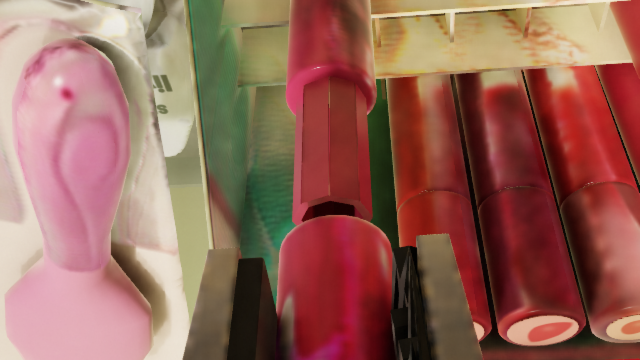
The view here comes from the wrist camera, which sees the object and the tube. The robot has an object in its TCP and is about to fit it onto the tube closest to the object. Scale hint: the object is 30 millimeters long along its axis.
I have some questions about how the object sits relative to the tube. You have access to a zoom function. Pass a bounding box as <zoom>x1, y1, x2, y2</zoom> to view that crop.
<zoom>140, 30, 470, 360</zoom>
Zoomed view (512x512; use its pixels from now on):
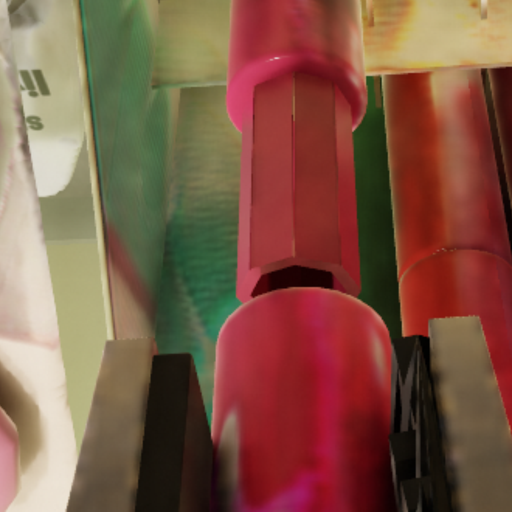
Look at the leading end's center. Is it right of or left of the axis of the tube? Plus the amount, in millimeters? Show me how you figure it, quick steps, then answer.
Leading end at [303, 346], tube at [297, 293]
Gap along the axis ≈ 7.7 mm
Pushed straight on, it lands at [302, 281]
Its miss has a component of 4.9 px right
Scale that way ≈ 9.7 px/mm
Offset = 4.9 / 9.7 = 0.5 mm
Answer: right, 0.5 mm
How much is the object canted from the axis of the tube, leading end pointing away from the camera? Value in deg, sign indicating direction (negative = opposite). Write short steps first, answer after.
Leading end at [303, 346]
10 mm back along its center line: [305, 428]
If it were straight, that would be at [304, 440]
The difference has a component of 10.1 px toward the camera
At about 4.98 px/mm, that's 10.1 / 4.98 = 2.0 mm
Its back end leans asin(2.0 / 10) = 12° that way, so its leading end points away from the camera
Answer: +12
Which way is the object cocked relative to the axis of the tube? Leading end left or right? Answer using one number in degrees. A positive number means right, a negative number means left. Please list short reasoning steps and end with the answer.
Leading end at [303, 346]
10 mm back along its center line: [305, 428]
If it were straight, that would be at [304, 440]
The difference has a component of 1.0 px right
At about 10.98 px/mm, that's 1.0 / 10.98 = 0.1 mm
Its back end leans asin(0.1 / 10) = 1° that way, so its leading end points left
Answer: -1
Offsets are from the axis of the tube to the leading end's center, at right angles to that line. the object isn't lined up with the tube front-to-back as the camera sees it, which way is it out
forward, toward the camera
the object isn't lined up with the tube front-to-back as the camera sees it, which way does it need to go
back, away from the camera
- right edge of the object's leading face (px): [390, 345]
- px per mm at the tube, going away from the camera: 5.4
